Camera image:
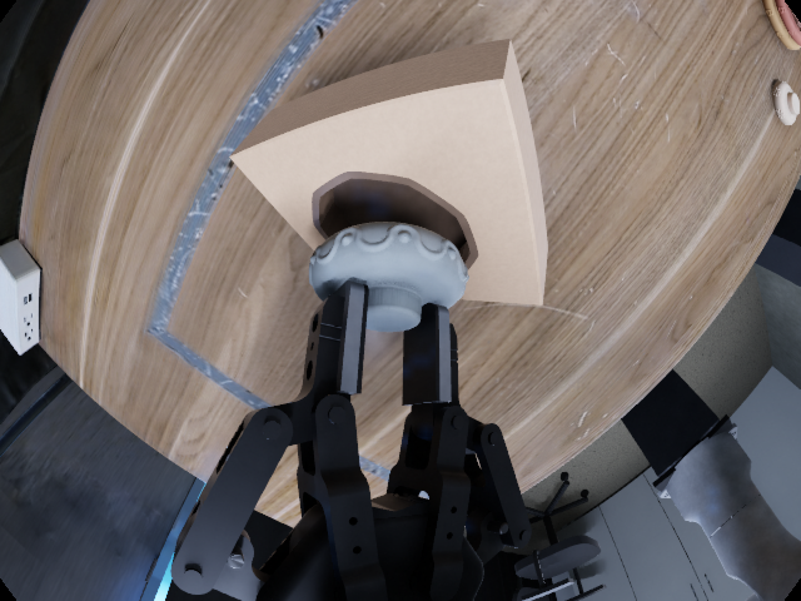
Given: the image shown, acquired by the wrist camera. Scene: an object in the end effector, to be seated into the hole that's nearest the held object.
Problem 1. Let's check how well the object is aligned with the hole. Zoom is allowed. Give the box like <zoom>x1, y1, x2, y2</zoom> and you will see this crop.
<zoom>260, 80, 600, 420</zoom>
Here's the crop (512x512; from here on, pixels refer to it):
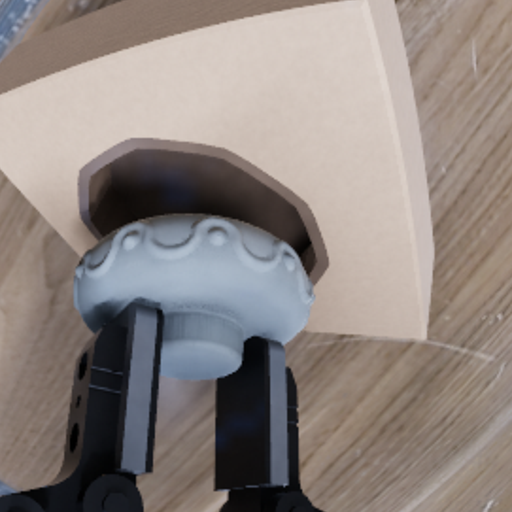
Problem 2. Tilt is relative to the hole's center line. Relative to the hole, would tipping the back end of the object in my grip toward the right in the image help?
No
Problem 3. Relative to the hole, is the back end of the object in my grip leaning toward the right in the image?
Yes
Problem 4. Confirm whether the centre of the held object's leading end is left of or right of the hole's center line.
Right
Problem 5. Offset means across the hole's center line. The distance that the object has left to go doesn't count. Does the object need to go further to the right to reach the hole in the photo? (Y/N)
N
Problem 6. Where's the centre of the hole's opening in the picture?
[196, 238]
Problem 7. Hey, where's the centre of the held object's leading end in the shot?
[194, 272]
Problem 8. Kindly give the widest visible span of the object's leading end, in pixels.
208 px
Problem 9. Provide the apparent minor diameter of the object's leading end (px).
108 px
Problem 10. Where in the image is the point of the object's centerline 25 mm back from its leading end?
[190, 360]
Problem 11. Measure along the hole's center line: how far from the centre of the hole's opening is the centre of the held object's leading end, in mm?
10.4 mm
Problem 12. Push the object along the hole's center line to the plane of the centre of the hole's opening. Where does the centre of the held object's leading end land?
[205, 242]
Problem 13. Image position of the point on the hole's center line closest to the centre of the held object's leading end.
[184, 268]
